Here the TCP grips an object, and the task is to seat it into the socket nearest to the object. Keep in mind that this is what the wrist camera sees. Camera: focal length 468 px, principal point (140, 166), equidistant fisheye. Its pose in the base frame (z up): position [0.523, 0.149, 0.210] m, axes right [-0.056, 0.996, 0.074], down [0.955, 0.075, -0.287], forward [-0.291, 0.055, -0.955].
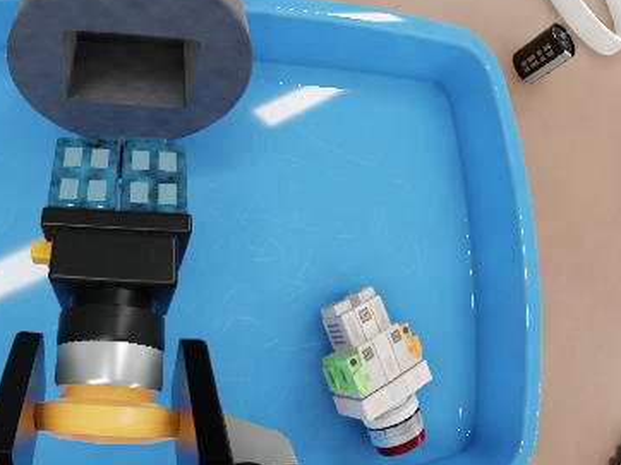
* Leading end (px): (122, 151)
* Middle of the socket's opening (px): (128, 71)
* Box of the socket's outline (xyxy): [61, 29, 202, 109]
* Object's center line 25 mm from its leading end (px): (117, 229)
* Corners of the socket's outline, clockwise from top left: (61, 29), (202, 40), (186, 109), (65, 100)
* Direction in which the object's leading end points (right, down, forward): [0.03, -0.84, 0.55]
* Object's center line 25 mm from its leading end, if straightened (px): (117, 228)
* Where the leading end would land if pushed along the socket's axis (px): (126, 94)
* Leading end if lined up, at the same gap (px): (124, 129)

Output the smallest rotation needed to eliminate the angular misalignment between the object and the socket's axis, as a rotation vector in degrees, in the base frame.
[0, -1, 0]

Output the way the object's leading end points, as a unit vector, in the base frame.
[-0.96, 0.00, -0.28]

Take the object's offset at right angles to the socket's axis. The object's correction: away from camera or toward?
Toward the camera.

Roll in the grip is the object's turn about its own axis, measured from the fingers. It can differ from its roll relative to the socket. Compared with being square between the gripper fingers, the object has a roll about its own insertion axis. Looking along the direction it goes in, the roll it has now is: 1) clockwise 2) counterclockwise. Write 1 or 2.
2

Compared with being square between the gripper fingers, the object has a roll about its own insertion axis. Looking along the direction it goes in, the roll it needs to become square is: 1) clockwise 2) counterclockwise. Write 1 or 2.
1

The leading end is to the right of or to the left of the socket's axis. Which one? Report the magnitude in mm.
0.3 mm left

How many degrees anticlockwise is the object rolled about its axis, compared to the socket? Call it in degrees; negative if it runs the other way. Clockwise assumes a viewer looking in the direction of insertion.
2.2

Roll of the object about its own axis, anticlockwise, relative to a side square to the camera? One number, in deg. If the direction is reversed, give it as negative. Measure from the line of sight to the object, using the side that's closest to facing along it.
1.7

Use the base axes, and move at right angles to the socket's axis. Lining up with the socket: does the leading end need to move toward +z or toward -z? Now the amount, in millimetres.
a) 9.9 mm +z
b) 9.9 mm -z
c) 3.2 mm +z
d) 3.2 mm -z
a
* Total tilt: 0.7°
